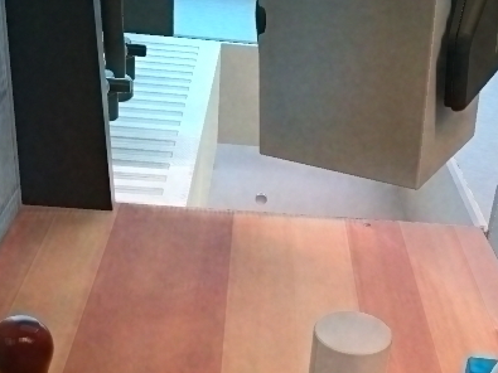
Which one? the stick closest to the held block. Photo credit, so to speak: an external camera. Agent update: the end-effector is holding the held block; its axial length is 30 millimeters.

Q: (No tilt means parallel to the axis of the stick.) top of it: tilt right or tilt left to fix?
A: right
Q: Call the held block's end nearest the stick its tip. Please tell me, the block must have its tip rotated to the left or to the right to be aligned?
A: To the left.
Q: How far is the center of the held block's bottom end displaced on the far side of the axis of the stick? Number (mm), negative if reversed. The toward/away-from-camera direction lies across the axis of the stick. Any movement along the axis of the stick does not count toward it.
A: 2.6
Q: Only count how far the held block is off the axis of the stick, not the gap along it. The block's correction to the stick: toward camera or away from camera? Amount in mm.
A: Toward camera, 2.6 mm.
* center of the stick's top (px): [353, 330]
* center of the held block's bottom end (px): [370, 145]
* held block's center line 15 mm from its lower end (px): [376, 57]
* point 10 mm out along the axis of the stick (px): [359, 284]
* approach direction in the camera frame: [-0.11, 0.85, 0.51]
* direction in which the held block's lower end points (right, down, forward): [-0.04, 0.85, 0.52]
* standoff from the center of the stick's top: 35.8 mm
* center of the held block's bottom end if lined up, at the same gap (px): [377, 152]
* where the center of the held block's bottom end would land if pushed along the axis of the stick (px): [347, 322]
